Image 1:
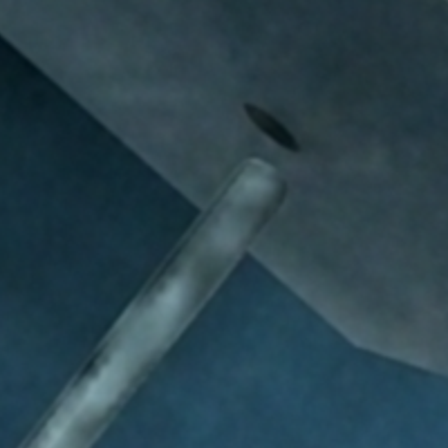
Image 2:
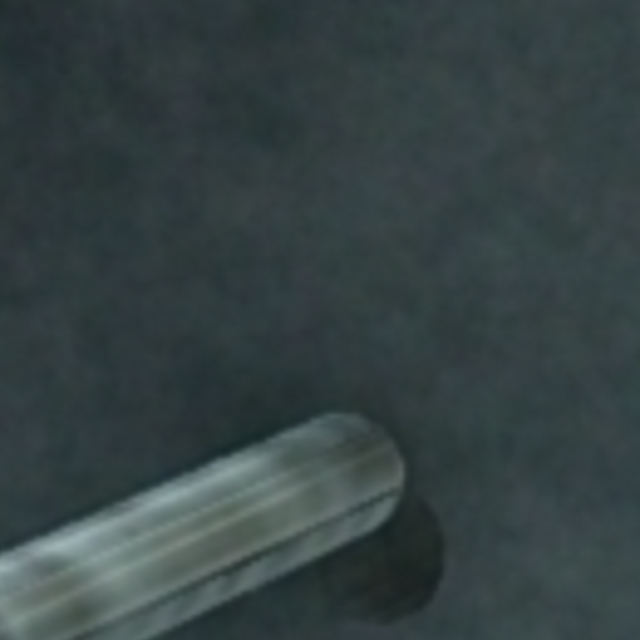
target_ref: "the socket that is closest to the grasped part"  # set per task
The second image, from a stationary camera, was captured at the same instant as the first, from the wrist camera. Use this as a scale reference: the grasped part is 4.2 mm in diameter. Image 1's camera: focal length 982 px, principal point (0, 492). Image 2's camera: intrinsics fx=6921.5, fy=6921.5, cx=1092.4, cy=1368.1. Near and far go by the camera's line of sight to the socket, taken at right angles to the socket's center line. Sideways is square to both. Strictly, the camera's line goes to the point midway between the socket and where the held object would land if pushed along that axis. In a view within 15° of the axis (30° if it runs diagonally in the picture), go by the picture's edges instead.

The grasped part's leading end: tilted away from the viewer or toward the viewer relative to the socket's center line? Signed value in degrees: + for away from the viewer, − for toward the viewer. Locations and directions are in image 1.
0
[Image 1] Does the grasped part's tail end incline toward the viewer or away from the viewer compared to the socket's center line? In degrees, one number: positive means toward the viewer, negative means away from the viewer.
0
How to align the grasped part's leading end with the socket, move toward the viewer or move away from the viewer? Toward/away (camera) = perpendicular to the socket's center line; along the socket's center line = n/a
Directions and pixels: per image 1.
away
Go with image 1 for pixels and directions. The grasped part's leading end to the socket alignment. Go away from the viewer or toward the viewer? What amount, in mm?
away, 3 mm
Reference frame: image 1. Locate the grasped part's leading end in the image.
(272, 170)
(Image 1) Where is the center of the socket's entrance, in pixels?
(271, 128)
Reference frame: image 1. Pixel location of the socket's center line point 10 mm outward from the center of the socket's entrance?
(182, 235)
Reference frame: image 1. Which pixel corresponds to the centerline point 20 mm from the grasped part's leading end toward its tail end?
(100, 389)
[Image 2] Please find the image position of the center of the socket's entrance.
(373, 549)
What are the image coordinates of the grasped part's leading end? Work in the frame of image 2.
(355, 468)
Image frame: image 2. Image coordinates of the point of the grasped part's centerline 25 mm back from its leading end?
(98, 587)
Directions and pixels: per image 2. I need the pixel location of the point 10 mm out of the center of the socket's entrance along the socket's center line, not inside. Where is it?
(269, 598)
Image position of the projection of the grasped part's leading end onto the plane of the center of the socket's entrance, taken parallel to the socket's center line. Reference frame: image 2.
(384, 456)
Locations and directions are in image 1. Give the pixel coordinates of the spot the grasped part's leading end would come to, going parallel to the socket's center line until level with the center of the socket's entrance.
(298, 138)
